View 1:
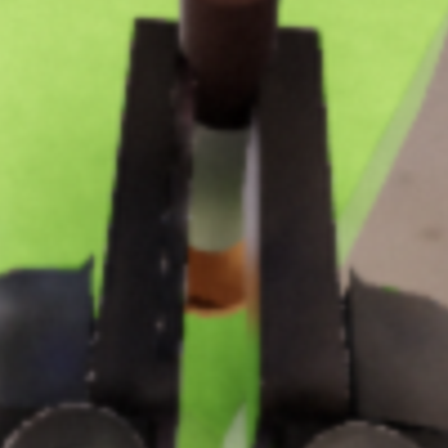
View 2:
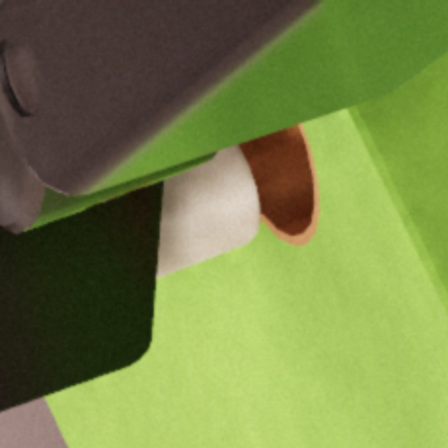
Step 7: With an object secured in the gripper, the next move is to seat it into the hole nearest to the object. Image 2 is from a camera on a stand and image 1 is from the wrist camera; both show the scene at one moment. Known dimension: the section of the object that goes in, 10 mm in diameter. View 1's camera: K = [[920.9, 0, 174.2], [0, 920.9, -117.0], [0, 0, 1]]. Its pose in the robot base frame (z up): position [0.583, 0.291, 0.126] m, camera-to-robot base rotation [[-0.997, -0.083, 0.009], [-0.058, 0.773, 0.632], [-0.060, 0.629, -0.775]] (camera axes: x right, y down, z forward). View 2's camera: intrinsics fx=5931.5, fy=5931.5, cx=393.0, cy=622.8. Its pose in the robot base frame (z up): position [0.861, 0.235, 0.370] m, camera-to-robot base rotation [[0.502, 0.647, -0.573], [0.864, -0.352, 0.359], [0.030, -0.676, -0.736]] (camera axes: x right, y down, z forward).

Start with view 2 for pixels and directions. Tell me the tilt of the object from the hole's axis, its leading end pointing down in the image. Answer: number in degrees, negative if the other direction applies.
0
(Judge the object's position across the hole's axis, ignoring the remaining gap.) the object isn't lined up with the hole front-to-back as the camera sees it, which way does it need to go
forward, toward the camera
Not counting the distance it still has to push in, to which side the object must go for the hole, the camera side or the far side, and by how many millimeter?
To the camera side, 2 mm.
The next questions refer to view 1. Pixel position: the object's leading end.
(210, 217)
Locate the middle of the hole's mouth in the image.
(207, 250)
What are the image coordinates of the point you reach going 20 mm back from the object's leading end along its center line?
(222, 122)
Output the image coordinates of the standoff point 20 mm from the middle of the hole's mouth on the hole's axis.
(221, 157)
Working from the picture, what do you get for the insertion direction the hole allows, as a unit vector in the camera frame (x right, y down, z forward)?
[-0.06, 0.77, 0.63]
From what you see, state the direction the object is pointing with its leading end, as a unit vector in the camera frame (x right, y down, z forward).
[-0.04, 0.77, 0.64]
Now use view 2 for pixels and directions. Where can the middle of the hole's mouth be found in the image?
(263, 140)
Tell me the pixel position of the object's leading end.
(230, 179)
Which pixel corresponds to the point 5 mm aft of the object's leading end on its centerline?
(173, 200)
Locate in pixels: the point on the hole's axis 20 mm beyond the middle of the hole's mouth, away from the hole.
(28, 227)
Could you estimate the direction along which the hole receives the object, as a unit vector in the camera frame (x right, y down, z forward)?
[0.86, -0.35, 0.36]
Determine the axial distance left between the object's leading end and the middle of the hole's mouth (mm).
3
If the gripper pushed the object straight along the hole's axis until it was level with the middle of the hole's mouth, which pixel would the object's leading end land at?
(262, 167)
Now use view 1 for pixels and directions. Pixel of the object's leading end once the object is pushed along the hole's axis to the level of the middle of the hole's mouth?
(209, 229)
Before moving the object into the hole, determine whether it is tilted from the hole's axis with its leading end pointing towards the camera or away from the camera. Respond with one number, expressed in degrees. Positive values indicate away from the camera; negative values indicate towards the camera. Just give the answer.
+1
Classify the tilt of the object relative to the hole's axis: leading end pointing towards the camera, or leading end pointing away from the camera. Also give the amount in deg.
1° away
